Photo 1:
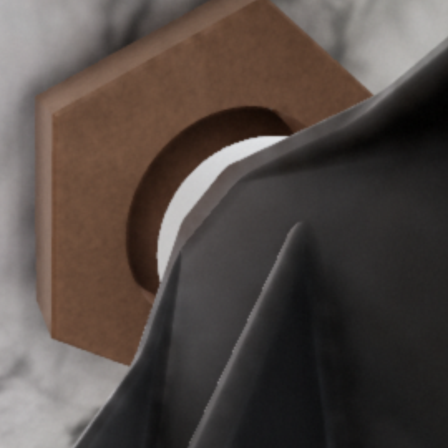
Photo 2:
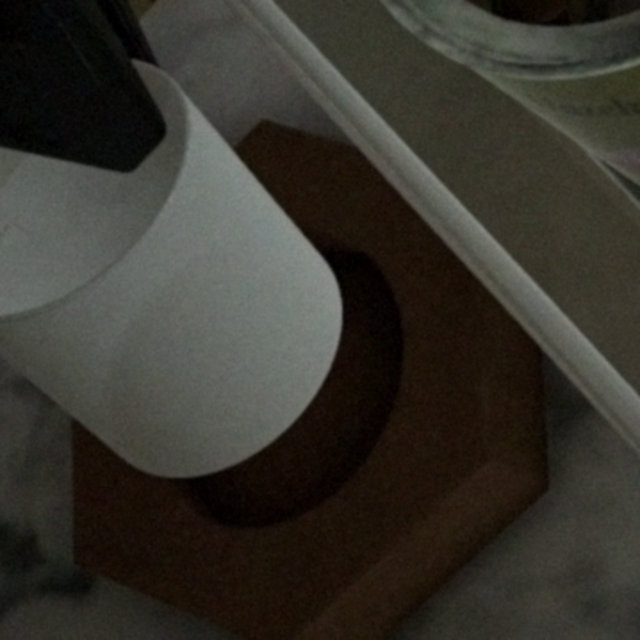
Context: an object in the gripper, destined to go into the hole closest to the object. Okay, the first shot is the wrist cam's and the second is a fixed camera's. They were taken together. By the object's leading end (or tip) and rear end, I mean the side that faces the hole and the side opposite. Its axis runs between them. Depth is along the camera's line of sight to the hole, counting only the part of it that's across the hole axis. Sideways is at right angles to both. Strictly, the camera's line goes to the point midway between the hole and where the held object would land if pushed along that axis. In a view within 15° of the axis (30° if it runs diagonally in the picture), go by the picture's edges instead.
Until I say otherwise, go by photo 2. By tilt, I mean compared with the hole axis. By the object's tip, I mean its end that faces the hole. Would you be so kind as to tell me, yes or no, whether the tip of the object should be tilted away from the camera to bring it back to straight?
Yes
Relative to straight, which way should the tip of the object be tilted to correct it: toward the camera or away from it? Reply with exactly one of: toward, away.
away
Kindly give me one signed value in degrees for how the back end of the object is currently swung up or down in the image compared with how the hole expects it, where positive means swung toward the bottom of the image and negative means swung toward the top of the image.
-13°
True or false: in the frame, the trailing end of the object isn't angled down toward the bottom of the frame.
True
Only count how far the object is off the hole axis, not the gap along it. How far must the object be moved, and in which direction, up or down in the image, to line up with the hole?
0.9 mm up
